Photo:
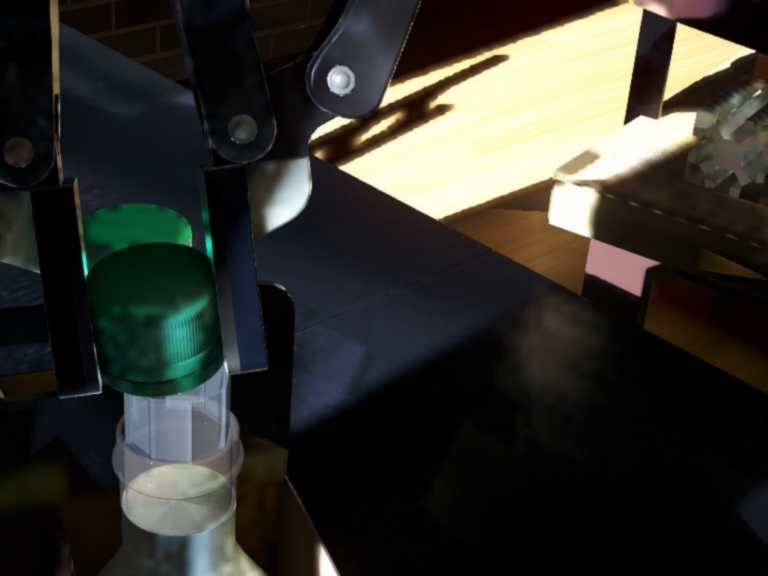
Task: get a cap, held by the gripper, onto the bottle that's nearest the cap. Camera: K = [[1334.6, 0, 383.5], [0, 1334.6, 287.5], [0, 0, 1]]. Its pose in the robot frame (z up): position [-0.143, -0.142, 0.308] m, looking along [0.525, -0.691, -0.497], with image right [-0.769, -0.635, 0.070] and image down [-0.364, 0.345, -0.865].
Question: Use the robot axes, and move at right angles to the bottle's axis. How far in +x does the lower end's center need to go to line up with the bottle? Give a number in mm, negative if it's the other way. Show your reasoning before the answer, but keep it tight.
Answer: Move right ≈ 3.0 mm, along [-0.67, -0.74, 0.00]
Move away from the camera ≈ 0.9 mm, along [0.74, -0.67, 0.00]
x: 3.0 × -0.67 + 0.9 × 0.74 = -1.3 mm
Answer: -1.3
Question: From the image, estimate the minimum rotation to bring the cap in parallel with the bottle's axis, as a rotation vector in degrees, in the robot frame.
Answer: [8, 2, 0]
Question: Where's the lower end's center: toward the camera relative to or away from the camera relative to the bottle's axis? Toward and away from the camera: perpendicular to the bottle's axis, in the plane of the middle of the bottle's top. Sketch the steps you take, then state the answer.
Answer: Lower end at (160, 353), bottle at (176, 375)
Gap along the axis ≈ 5.6 mm
Pushed straight on, it lands at (161, 378)
Its miss has a component of 2.7 px toward the camera
Scale that way ≈ 2.92 px/mm
Offset = 2.7 / 2.92 = 0.9 mm
Answer: Toward
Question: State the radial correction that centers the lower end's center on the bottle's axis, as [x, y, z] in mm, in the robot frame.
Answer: [-1.3, -2.8, 0.0]
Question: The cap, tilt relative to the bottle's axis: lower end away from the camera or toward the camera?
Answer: Away
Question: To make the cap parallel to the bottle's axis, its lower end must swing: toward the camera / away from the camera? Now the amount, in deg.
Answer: 7 deg toward
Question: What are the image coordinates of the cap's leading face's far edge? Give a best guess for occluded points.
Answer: (160, 312)
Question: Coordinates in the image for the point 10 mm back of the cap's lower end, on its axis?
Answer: (155, 311)
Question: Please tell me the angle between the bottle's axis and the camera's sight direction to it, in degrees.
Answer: 56
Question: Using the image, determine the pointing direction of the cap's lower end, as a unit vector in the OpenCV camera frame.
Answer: [0.00, 0.80, 0.61]
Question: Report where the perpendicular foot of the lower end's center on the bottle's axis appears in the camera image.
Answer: (176, 350)
